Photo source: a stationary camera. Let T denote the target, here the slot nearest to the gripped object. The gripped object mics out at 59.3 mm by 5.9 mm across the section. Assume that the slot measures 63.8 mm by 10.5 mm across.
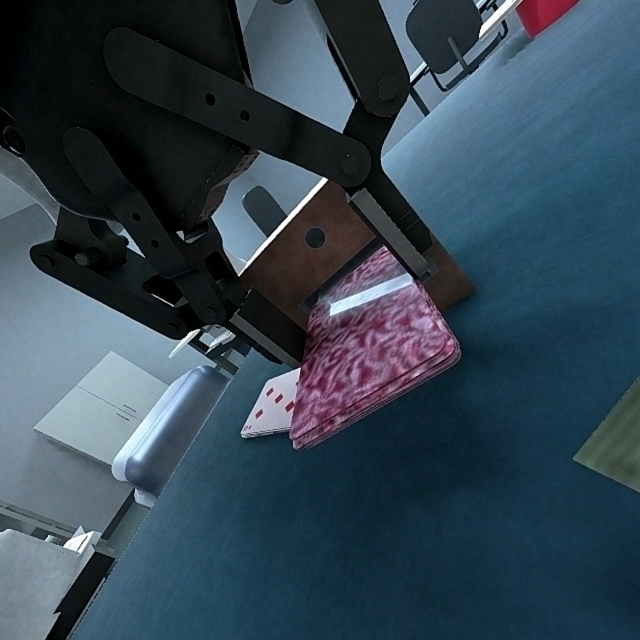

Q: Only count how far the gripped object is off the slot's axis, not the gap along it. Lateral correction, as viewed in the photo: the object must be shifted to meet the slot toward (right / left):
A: Left
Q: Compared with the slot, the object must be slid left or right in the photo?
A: Left
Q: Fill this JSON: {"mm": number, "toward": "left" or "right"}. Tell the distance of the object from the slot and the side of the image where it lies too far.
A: {"mm": 1.1, "toward": "right"}
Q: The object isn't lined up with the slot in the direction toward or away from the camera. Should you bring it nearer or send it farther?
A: Nearer
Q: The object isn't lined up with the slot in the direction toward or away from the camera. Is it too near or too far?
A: Too far
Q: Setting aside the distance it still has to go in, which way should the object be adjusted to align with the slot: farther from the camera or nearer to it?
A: Nearer
